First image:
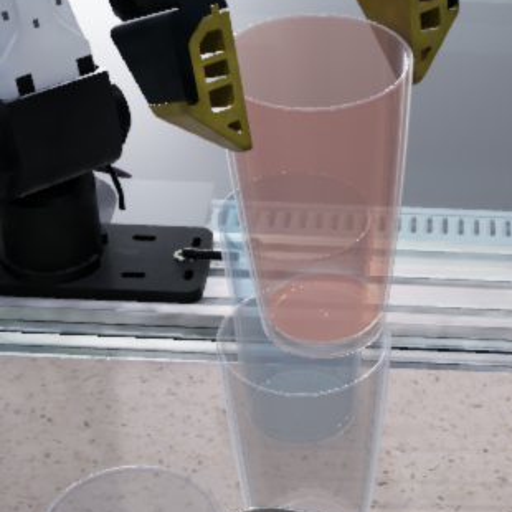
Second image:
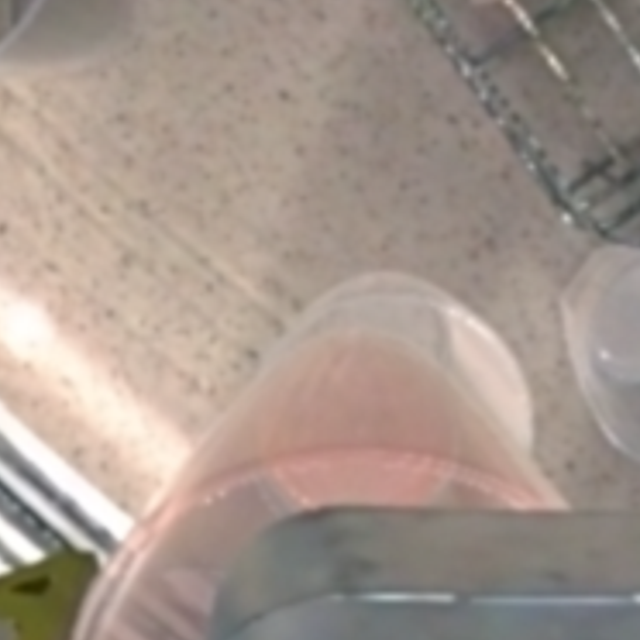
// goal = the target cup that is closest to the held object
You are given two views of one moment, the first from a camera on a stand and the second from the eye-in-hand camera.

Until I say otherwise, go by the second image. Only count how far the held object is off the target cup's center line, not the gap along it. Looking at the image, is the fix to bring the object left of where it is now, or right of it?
The fix is to bring it right.

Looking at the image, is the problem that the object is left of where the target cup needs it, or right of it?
It's left of it.

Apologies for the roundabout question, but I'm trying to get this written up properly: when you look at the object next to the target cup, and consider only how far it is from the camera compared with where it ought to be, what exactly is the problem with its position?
It's too close to the camera

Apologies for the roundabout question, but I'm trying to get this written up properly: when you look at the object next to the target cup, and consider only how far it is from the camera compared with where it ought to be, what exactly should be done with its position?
Move it farther from the camera

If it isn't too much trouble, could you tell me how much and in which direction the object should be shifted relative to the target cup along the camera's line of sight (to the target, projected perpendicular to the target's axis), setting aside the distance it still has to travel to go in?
3.7 mm away from the camera
